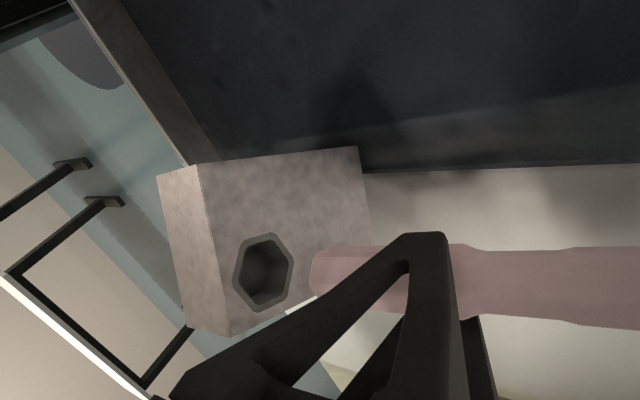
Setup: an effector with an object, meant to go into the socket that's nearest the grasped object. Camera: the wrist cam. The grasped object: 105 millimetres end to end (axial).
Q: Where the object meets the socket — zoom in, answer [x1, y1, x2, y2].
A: [130, 20, 510, 400]
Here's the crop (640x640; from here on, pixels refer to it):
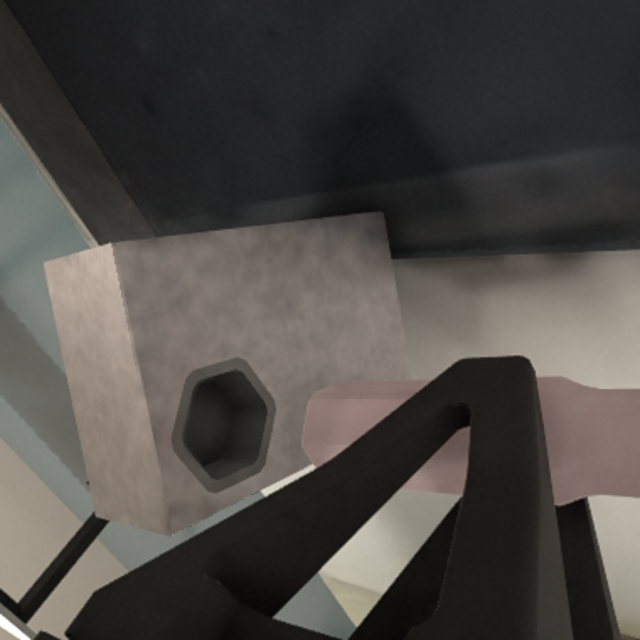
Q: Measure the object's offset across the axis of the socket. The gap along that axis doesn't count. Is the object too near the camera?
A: No
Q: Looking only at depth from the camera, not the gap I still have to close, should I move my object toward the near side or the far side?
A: Toward the near side.
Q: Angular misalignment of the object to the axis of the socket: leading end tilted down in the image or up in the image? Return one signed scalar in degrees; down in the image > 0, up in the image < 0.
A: 1
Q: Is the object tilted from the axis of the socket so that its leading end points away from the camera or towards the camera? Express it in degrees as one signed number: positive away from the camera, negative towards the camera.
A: -2
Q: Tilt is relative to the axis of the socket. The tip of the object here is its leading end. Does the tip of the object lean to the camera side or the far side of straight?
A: It leans to the camera side, by 2°.
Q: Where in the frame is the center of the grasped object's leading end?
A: (330, 430)
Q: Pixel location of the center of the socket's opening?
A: (227, 423)
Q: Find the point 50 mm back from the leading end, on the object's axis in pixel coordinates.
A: (541, 438)
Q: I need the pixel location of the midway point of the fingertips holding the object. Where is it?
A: (519, 406)
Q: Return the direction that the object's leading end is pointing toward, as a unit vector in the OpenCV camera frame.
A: [-0.74, 0.10, 0.66]
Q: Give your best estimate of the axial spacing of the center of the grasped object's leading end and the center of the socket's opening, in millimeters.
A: 21.6 mm
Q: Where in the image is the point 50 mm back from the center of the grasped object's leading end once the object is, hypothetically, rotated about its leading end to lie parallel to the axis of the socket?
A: (538, 443)
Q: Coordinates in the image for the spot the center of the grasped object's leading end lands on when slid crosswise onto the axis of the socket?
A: (290, 427)
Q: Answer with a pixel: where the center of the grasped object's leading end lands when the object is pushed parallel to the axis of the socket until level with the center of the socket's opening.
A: (267, 426)
